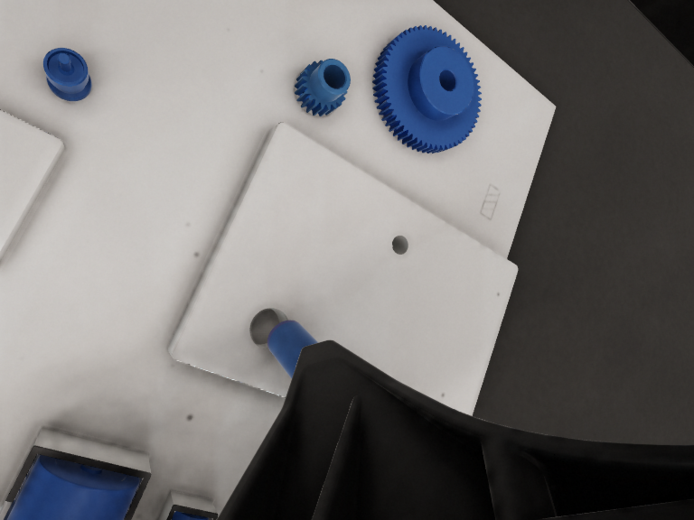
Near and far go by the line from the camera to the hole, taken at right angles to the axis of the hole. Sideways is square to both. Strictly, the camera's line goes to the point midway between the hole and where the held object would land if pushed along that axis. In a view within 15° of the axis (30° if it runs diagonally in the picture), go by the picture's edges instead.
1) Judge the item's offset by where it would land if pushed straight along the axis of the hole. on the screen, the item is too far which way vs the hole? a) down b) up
a

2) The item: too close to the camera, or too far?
Too far

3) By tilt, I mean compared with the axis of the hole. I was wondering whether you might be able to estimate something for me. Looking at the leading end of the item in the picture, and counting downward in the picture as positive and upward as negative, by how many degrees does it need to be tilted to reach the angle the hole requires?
+16.1°

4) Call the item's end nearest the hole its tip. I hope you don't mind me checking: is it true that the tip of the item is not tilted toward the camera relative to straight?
No
